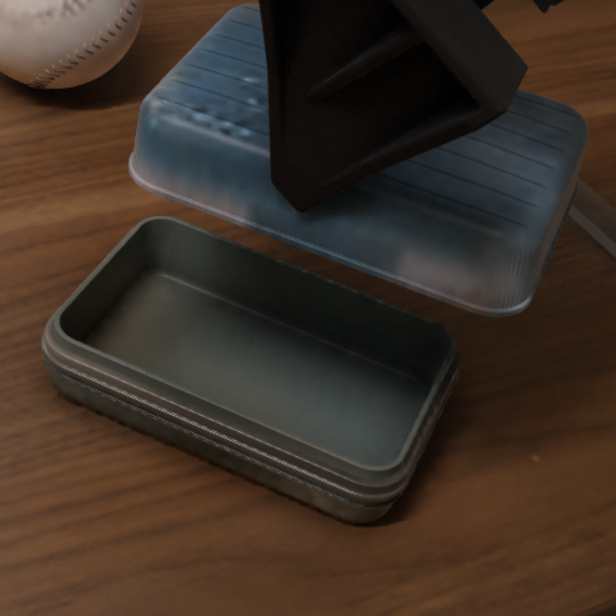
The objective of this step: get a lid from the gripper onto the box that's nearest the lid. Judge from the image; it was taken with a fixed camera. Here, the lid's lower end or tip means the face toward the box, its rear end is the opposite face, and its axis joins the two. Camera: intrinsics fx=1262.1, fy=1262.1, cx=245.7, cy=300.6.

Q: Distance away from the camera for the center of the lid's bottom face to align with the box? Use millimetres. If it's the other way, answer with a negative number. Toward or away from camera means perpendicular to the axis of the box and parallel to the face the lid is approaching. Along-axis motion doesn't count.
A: -12
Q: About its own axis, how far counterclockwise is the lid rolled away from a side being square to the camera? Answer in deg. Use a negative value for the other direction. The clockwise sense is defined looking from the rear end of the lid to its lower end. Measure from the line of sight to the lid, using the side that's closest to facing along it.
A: -13.1
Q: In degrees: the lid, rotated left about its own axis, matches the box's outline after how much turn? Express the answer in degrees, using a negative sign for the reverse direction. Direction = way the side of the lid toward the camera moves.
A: 0.1
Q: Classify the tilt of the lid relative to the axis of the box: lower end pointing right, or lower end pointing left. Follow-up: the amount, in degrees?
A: 2.0° right
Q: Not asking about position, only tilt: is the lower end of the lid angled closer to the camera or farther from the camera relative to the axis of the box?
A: Farther
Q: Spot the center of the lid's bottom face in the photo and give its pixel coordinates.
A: (357, 176)
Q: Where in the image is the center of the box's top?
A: (260, 331)
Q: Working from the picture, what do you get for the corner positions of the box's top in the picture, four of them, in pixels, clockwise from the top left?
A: (151, 207), (465, 332), (393, 482), (39, 329)
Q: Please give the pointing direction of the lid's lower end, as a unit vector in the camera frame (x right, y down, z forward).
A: [-0.11, 0.73, 0.68]
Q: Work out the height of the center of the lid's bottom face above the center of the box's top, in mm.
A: 57
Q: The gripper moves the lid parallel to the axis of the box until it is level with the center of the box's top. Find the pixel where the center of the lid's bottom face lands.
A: (320, 320)
